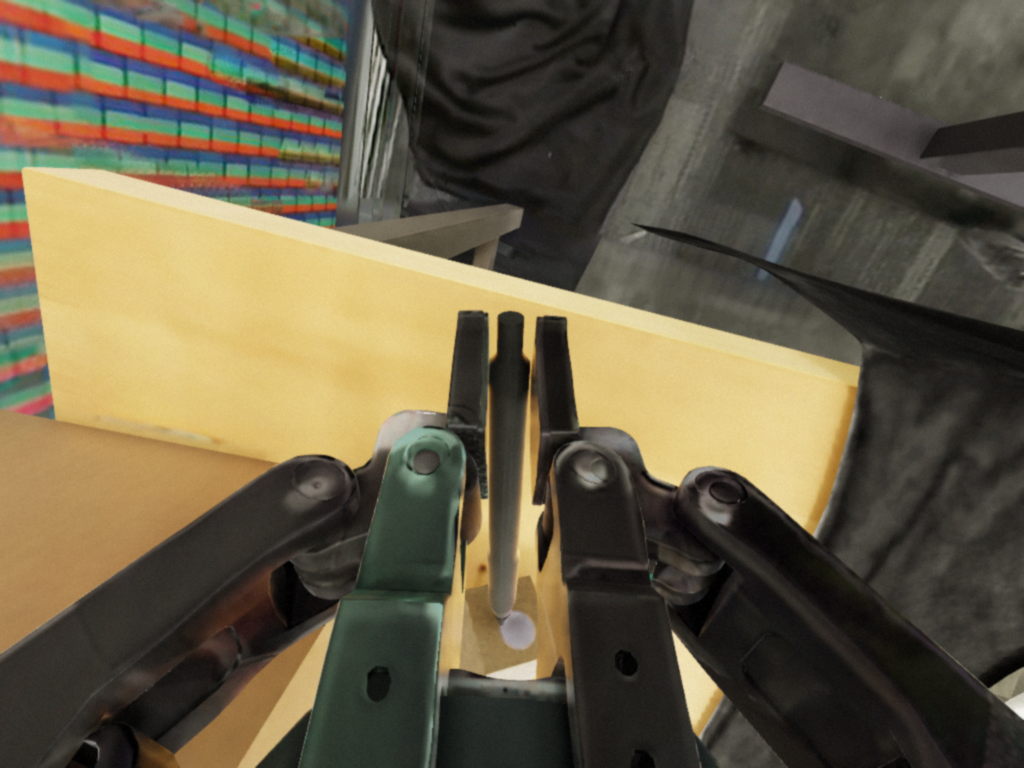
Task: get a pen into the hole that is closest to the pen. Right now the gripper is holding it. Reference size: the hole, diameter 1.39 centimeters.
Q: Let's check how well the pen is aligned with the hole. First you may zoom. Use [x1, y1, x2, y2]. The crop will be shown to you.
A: [460, 560, 590, 690]
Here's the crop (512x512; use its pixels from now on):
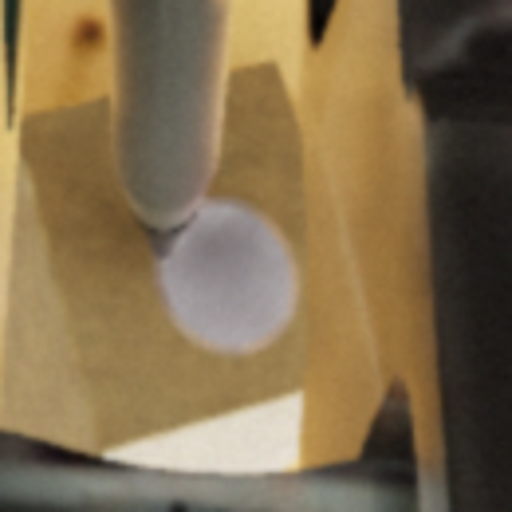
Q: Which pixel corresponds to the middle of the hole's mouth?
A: (226, 273)
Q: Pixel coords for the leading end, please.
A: (163, 249)
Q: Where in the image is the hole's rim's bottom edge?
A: (226, 346)
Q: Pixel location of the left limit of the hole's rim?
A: (160, 265)
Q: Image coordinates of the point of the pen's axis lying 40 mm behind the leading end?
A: (170, 26)
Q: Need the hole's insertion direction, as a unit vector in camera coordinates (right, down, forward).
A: [-0.30, 0.70, 0.65]
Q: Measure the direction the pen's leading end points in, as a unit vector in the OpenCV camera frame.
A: [-0.03, 0.78, 0.62]
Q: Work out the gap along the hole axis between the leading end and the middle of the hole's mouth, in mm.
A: 3.1 mm
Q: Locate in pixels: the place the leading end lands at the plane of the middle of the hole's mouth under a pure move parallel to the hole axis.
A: (154, 260)
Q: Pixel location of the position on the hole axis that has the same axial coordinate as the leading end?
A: (235, 262)
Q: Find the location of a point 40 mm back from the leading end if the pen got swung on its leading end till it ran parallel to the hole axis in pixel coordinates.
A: (295, 70)
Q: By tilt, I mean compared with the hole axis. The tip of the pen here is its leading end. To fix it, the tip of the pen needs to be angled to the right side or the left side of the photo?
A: It needs to be angled to the left side.
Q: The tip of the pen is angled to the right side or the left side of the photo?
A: It is angled to the right side.
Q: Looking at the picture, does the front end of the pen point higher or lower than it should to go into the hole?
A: lower
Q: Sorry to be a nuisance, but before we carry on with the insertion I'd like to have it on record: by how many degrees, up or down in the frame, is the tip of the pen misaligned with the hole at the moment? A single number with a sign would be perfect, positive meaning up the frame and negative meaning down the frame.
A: -5°
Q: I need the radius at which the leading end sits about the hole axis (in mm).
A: 7.7 mm
